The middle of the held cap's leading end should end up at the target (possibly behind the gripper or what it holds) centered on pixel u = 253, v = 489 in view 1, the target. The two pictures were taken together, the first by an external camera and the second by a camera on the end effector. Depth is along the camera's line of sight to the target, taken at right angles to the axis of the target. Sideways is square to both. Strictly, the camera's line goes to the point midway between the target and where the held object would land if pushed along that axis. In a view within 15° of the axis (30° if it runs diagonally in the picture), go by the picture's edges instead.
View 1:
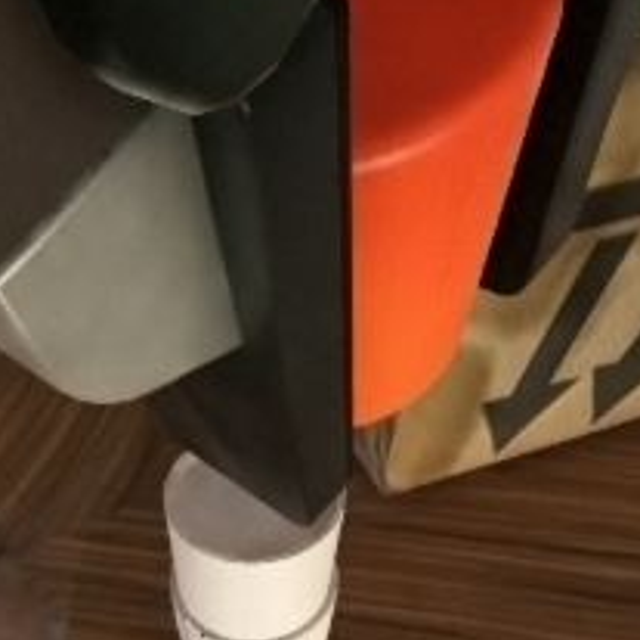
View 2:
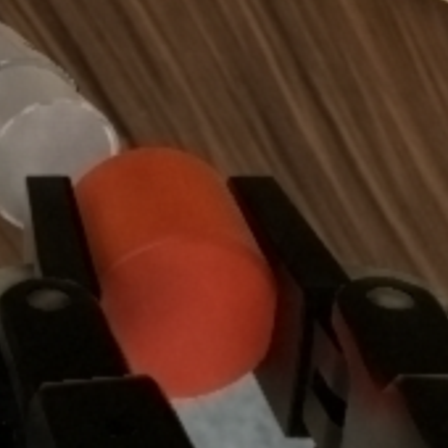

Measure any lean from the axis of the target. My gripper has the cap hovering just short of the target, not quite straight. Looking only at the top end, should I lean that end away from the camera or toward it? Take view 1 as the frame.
Away from the camera.

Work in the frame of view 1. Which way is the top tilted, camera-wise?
Toward the camera.

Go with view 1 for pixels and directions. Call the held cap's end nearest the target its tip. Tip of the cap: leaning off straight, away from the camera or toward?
Away

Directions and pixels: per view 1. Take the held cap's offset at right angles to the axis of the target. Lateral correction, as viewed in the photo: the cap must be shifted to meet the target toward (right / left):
Left

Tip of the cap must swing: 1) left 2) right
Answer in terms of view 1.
1

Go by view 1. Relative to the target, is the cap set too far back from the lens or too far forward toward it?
Too far back from the lens, 4.2 mm.

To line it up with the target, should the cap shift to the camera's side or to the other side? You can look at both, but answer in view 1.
the camera's side
